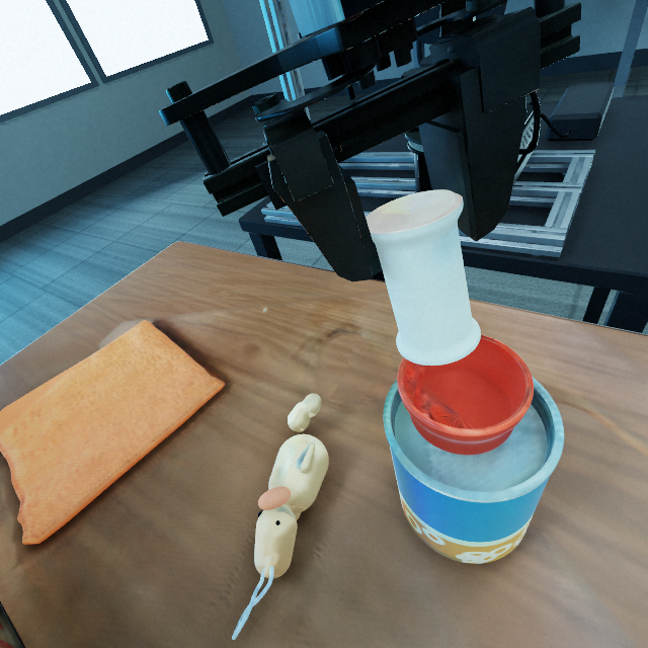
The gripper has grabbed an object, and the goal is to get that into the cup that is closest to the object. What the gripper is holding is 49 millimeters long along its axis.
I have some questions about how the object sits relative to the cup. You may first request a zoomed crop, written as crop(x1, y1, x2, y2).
crop(248, 100, 648, 500)
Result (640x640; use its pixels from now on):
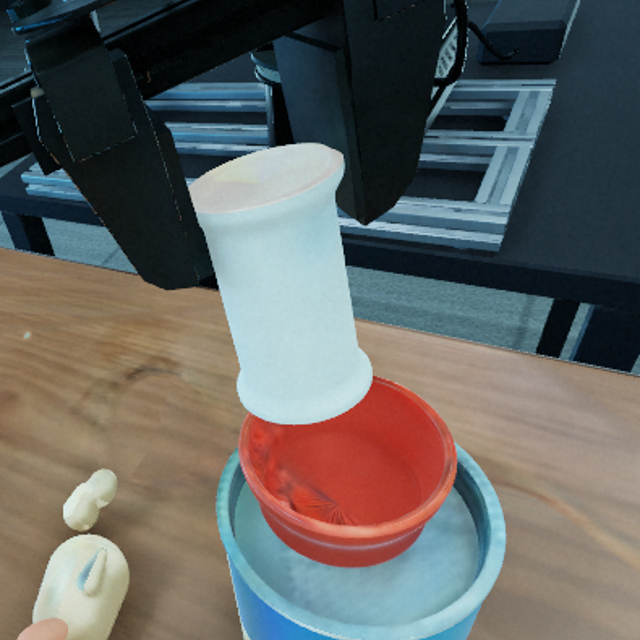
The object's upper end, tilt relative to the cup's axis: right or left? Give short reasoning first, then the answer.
Bottom at (303, 381)
30 mm back along its center line: (278, 266)
If it were straight, that would be at (300, 275)
The difference has a component of 23.5 px left
At about 5.29 px/mm, that's 23.5 / 5.29 = 4.4 mm
Its upper end leans asin(4.4 / 30) = 8° that way, so its bottom points right
Answer: left
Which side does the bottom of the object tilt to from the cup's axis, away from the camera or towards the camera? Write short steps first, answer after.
If it were straight, the object would be seen about 43° from end-on
It's seen about 52° from end-on
Its upper end leans 52 - 43 = 9° away from the camera, so its bottom points towards the camera
Answer: towards
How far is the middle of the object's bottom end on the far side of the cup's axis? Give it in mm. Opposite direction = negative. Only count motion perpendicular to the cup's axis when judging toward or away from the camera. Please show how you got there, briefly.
Bottom at (303, 381), cup at (341, 441)
Gap along the axis ≈ 14.7 mm
Pushed straight in, it lands at (303, 423)
Its miss has a component of 16.9 px away from the camera
Scale that way ≈ 3.31 px/mm
Offset = 16.9 / 3.31 = 5.1 mm
Answer: 5.1
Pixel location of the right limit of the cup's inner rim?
(445, 447)
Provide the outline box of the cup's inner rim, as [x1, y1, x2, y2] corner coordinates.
[248, 375, 445, 524]
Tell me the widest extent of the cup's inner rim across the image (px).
199 px
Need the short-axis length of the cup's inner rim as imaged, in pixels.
148 px
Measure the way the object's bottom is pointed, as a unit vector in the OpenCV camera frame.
[0.32, 0.79, 0.51]
